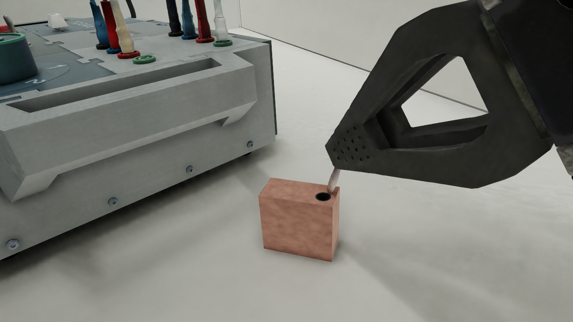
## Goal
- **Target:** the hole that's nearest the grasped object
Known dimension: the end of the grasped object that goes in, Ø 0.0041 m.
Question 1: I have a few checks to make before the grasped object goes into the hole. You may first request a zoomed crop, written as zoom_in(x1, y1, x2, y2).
zoom_in(270, 130, 370, 230)
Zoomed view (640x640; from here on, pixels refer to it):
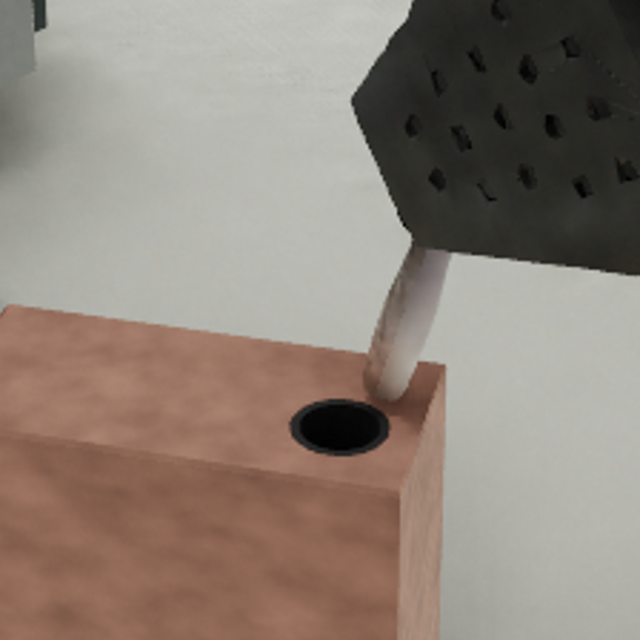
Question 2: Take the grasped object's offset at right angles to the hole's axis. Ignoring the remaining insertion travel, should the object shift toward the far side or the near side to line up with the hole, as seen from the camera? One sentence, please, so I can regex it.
It should shift toward the near side.
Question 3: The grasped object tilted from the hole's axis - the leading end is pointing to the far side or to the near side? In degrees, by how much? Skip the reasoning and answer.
0 degrees
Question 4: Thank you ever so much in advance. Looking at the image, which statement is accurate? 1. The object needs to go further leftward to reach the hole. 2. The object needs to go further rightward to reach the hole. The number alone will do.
1
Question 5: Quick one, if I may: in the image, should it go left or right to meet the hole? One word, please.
left
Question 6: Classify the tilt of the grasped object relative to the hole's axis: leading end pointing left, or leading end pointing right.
left
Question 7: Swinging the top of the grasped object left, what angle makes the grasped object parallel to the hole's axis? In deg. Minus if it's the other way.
14
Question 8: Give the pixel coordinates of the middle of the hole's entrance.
[339, 427]
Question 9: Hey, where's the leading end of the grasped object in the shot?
[380, 393]
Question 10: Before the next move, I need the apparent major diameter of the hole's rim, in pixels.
81 px
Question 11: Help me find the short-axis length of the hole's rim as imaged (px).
46 px
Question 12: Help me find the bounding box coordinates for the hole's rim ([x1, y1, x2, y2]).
[299, 404, 380, 450]
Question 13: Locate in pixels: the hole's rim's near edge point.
[339, 451]
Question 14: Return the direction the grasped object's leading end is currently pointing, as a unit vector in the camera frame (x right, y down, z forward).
[-0.19, 0.84, 0.50]
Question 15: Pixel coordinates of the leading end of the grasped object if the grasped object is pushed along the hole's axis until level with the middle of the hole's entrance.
[380, 401]
